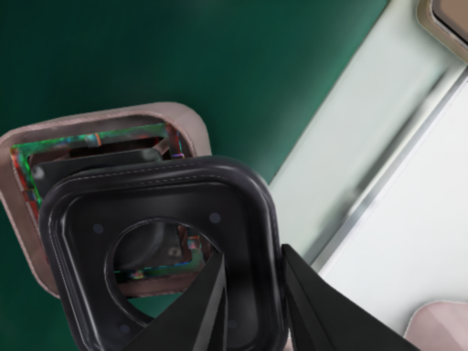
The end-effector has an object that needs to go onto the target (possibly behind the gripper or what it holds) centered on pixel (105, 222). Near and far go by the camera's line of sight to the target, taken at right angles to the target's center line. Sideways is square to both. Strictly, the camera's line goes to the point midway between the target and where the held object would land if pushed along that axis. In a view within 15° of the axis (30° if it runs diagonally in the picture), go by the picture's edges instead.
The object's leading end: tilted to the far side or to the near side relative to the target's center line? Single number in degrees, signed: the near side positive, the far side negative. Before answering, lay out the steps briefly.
If it were straight, the object would be seen about 38° from end-on
It's seen about 37° from end-on
Its rear end leans 38 - 37 = 1° to the near side, so its leading end points to the far side
=> -1
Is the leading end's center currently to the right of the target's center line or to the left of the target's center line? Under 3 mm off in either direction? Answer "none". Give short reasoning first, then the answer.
Leading end at [170, 270], target at [105, 222]
Gap along the axis ≈ 6.4 mm
Pushed straight on, it lands at [173, 261]
Its miss has a component of 78.5 px right
Scale that way ≈ 2.45 px/mm
Offset = 78.5 / 2.45 = 32.0 mm
=> right
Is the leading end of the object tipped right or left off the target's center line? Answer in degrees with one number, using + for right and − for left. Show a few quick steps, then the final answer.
Leading end at [170, 270]
10 mm back along its center line: [161, 286]
If it were straight, that would be at [164, 287]
The difference has a component of 2.9 px left
At about 2.7 px/mm, that's 2.9 / 2.7 = 1.1 mm
Its rear end leans asin(1.1 / 10) = 6° that way, so its leading end points right
=> 6
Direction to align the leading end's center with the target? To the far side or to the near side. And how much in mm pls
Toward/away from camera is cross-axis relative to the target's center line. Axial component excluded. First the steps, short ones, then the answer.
Leading end at [170, 270], target at [105, 222]
Gap along the axis ≈ 6.4 mm
Pushed straight on, it lands at [173, 261]
Its miss has a component of 2.4 px to the far side
Scale that way ≈ 2.09 px/mm
Offset = 2.4 / 2.09 = 1.1 mm
=> 1.1 mm to the near side
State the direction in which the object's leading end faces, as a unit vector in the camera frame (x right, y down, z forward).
[0.09, -0.24, 0.97]
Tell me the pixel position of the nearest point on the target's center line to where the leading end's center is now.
[98, 230]
